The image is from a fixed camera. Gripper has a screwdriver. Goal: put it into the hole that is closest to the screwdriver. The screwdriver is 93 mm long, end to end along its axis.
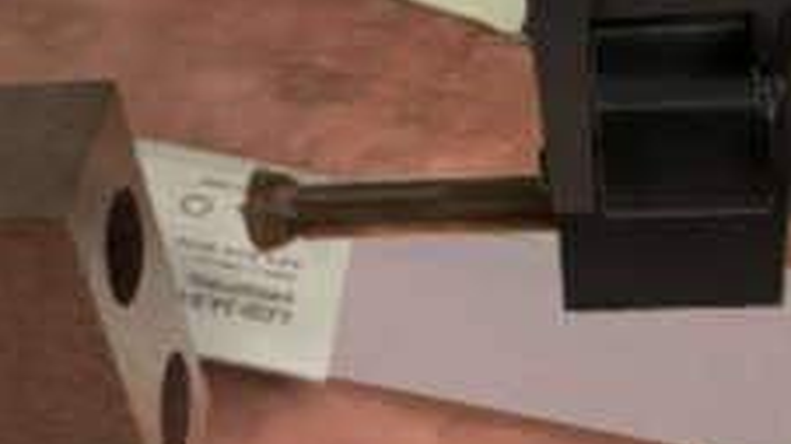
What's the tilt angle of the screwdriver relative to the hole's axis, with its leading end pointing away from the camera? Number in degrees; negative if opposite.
1
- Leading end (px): [251, 210]
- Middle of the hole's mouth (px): [125, 246]
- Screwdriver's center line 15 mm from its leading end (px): [409, 203]
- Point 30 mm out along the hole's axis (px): [441, 237]
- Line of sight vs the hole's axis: 72°
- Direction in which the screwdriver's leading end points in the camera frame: [-0.99, 0.06, 0.16]
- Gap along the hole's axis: 12.1 mm
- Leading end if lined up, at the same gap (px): [250, 243]
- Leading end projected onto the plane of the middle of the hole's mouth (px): [127, 214]
